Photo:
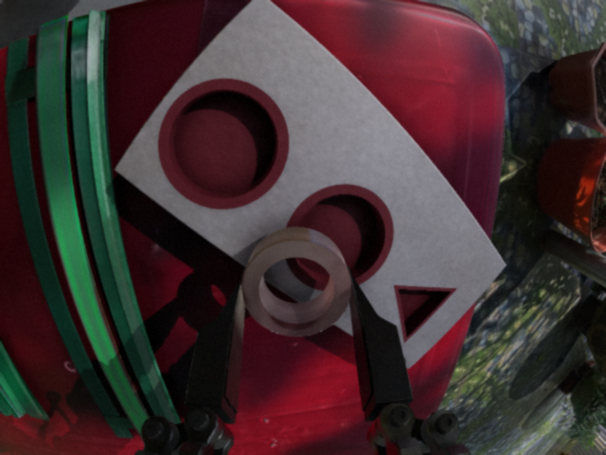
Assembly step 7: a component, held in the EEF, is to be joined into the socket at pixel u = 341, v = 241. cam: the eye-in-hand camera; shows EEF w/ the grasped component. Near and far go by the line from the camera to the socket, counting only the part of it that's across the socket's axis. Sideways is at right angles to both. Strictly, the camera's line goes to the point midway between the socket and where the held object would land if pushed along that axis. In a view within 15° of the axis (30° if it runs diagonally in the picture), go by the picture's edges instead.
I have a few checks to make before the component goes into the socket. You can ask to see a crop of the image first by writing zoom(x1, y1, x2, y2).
zoom(160, 150, 430, 420)
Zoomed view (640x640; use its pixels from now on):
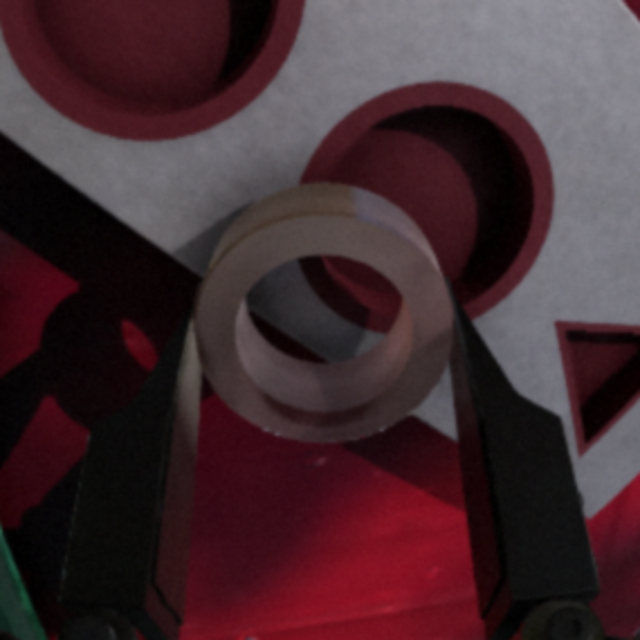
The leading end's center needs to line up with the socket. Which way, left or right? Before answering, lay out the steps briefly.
Leading end at (323, 294), socket at (429, 217)
Gap along the axis ≈ 8.4 mm
Pushed straight in, it lands at (316, 273)
Its miss has a component of 126.9 px left
Scale that way ≈ 5.28 px/mm
Offset = 126.9 / 5.28 = 24.0 mm
=> right
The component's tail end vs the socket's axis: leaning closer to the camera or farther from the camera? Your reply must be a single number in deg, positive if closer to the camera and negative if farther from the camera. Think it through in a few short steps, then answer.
Leading end at (323, 294)
10 mm back along its center line: (323, 319)
If it were straight, that would be at (333, 322)
The difference has a component of 7.2 px closer to the camera
At about 5.09 px/mm, that's 7.2 / 5.09 = 1.4 mm
Its tail end leans asin(1.4 / 10) = 8° that way, so its leading end points farther from the camera
=> 8
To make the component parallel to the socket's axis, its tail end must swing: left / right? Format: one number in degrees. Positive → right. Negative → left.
7
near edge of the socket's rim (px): (381, 120)
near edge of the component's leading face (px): (267, 195)
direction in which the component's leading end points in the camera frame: [-0.02, -0.27, 0.96]
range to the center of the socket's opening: 14.2 cm
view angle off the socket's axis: 29°
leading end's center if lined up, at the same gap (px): (443, 234)
